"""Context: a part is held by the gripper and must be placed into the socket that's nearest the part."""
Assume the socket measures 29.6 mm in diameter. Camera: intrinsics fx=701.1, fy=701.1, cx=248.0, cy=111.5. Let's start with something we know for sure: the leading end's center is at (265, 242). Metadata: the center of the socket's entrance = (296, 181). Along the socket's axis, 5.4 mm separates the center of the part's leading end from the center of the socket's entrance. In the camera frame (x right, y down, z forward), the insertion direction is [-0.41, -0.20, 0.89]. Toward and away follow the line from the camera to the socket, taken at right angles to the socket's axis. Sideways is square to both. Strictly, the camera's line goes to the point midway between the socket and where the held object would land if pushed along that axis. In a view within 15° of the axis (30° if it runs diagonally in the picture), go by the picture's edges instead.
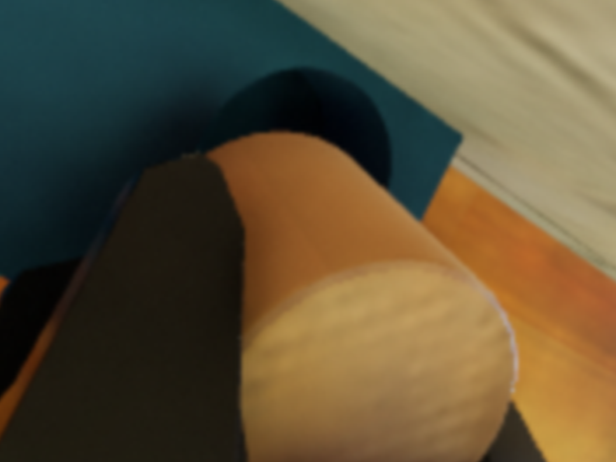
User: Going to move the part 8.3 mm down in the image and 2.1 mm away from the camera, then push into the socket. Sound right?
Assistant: No. That move goes the wrong way. Tilt the part's rear end 10° up in the image and 3° away from the camera, pivoting on its leading end. Move the part 8.3 mm up in the image and 2.1 mm away from the camera. Then guide it straight in.
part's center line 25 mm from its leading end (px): (348, 382)
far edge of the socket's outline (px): (367, 236)
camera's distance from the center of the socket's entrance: 9.1 cm
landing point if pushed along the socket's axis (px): (246, 226)
